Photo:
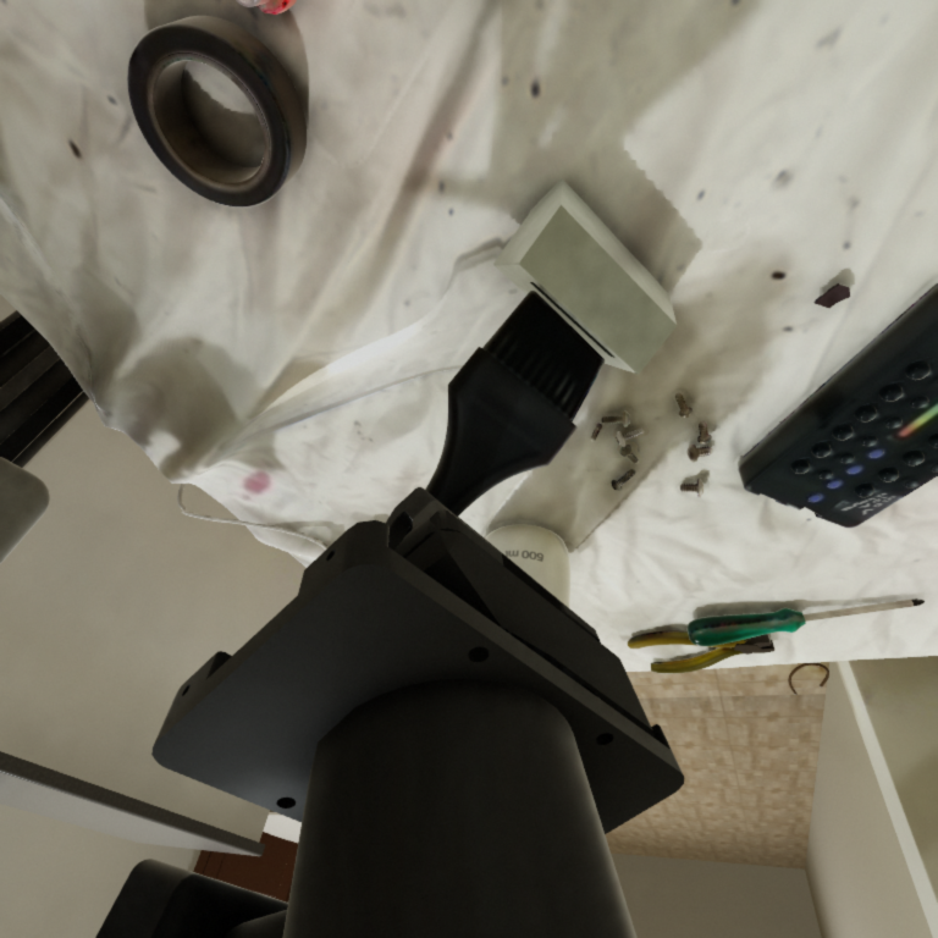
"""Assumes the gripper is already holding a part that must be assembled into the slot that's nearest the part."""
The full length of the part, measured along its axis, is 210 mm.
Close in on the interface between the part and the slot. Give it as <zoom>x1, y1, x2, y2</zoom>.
<zoom>380, 160, 730, 510</zoom>
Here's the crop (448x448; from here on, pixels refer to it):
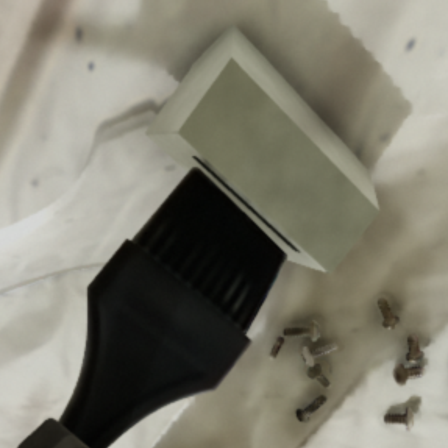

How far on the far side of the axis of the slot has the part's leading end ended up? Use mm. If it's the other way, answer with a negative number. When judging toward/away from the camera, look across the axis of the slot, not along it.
0.2

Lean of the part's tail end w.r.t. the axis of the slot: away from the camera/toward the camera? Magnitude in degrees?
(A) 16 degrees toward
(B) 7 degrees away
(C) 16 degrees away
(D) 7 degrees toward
D

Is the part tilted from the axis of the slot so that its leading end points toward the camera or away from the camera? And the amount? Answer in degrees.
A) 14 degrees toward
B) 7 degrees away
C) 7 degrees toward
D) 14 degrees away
B
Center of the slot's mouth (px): (248, 206)
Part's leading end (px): (244, 212)
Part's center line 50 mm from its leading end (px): (143, 349)
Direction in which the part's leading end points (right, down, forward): [0.59, -0.81, 0.00]
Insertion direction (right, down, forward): [0.60, -0.79, -0.12]
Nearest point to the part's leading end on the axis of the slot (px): (244, 211)
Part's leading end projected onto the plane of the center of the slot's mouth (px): (248, 206)
